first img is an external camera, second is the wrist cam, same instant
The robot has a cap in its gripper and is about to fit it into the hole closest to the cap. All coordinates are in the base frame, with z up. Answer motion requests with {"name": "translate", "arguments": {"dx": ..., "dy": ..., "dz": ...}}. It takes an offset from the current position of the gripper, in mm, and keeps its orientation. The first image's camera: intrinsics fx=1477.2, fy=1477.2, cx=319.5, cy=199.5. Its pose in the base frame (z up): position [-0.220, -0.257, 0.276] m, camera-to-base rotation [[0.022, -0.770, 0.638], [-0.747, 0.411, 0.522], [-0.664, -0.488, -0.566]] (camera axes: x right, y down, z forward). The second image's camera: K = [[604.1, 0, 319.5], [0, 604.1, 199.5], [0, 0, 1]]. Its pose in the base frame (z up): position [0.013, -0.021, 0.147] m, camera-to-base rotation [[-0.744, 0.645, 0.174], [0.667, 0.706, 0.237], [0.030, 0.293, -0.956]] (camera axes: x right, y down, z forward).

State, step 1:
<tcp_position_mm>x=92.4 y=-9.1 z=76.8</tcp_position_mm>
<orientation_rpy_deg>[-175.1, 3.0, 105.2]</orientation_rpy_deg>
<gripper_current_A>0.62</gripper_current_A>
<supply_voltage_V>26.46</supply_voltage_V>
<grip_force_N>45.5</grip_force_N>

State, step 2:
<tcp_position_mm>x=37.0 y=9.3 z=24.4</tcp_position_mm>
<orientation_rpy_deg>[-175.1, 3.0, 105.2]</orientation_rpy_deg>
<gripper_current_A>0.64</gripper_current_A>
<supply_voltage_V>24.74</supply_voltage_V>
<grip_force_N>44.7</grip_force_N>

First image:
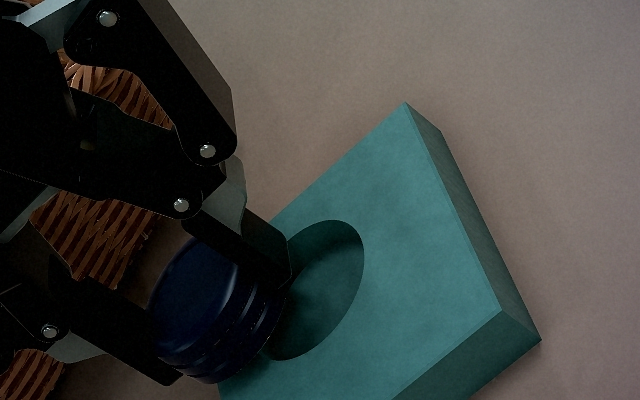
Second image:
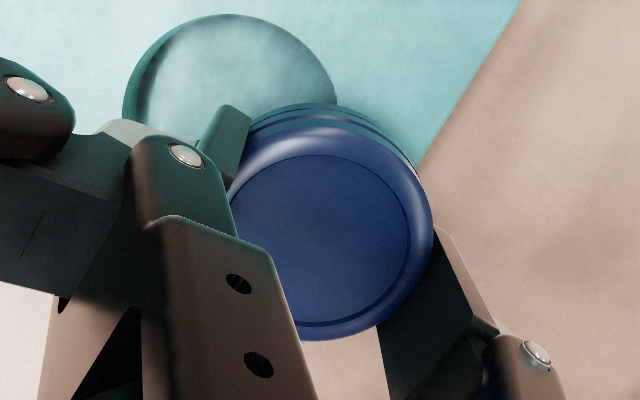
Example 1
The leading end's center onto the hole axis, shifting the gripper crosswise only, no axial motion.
{"name": "translate", "arguments": {"dx": 2.0, "dy": -23.4, "dz": 0.0}}

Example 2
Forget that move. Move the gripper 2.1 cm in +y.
{"name": "translate", "arguments": {"dx": 0.0, "dy": 21.0, "dz": 0.0}}
